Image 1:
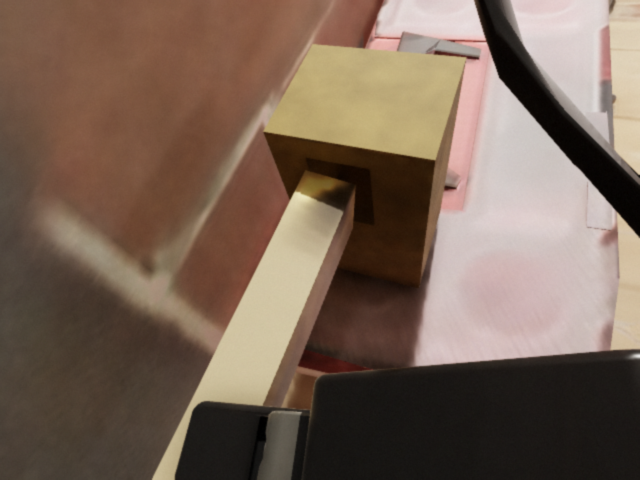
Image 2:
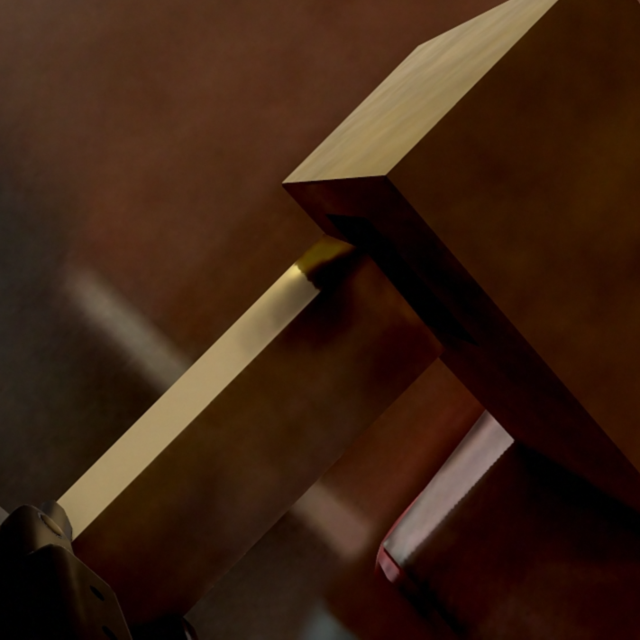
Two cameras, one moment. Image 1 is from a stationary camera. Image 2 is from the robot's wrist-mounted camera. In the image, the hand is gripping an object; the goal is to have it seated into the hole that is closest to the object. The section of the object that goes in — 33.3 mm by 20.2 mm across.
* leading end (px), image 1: [331, 201]
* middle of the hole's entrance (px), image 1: [342, 194]
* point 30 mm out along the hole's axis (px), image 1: [316, 256]
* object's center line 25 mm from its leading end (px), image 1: [308, 252]
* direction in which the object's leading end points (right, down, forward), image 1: [0.36, -0.83, 0.43]
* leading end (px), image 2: [384, 289]
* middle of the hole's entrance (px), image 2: [398, 276]
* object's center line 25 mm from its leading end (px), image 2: [308, 366]
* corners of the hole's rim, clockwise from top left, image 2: [324, 213], [366, 217], [481, 348], [423, 323]
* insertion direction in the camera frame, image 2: [0.70, -0.71, 0.05]
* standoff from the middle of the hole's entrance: 3 mm
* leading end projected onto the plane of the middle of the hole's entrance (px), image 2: [394, 279]
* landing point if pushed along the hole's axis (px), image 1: [333, 194]
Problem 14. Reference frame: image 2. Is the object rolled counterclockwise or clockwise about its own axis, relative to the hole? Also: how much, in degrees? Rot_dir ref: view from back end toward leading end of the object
7° clockwise
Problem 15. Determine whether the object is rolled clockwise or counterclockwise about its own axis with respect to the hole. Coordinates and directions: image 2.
clockwise
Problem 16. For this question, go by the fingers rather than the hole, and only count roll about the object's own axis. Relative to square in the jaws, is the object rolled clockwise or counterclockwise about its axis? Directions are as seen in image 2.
clockwise
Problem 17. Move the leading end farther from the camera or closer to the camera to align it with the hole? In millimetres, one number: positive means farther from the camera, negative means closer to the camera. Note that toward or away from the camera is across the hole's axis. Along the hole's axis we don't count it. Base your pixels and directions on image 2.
-4
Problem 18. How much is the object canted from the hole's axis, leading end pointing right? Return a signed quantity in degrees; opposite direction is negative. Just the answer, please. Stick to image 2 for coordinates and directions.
+1
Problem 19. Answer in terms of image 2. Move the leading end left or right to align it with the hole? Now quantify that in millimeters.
0 mm
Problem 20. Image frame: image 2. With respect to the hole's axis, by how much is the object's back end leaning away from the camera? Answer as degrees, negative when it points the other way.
0
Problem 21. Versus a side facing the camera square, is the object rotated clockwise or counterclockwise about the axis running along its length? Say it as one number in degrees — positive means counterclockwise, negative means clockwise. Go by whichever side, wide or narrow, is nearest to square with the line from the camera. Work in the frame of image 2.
-31
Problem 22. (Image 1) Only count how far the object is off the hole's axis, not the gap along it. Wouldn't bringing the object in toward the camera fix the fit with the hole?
Yes
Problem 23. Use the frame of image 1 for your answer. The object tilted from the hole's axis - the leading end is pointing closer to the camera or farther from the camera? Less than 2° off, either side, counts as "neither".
neither
